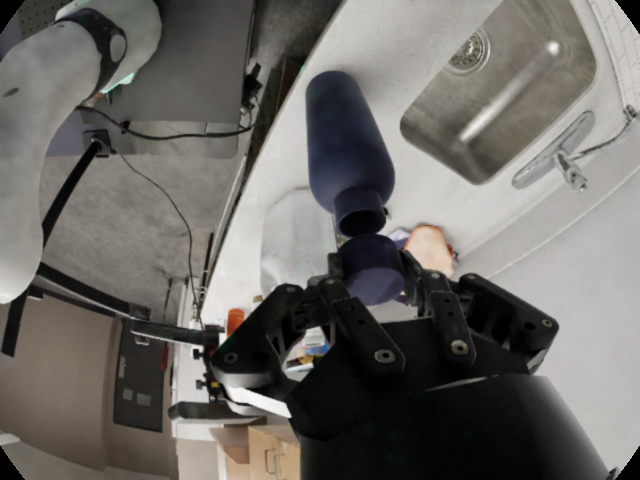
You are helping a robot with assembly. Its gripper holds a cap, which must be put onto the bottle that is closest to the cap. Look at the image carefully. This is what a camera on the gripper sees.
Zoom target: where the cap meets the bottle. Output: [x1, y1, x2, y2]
[280, 170, 430, 320]
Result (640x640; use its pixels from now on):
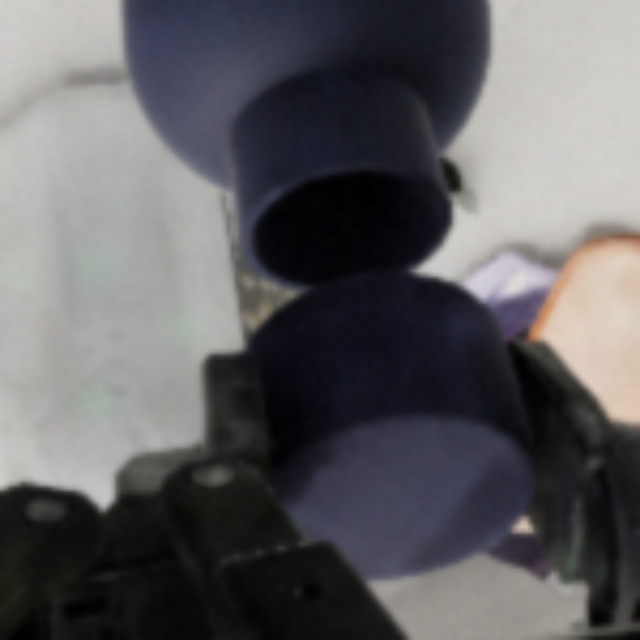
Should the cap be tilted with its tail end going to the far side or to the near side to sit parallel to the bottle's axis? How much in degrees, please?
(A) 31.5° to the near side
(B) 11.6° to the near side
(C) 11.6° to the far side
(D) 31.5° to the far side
C
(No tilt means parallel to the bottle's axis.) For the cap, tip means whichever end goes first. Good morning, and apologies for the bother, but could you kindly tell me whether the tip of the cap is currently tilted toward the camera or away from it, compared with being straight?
Away
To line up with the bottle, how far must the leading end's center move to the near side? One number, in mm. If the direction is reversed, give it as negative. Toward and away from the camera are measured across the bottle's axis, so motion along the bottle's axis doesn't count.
1.6
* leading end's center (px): [372, 365]
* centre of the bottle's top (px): [347, 233]
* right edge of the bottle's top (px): [454, 213]
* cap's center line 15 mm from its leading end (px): [385, 441]
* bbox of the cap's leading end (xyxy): [238, 267, 503, 447]
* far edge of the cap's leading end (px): [385, 444]
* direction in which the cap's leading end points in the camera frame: [-0.02, -0.71, 0.71]
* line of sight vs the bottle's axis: 54.2°
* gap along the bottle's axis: 24.9 mm
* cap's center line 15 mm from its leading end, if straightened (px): [386, 451]
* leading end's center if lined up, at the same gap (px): [370, 360]
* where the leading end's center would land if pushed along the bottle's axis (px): [348, 238]
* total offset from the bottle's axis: 1.6 mm
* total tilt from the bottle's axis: 11.6°
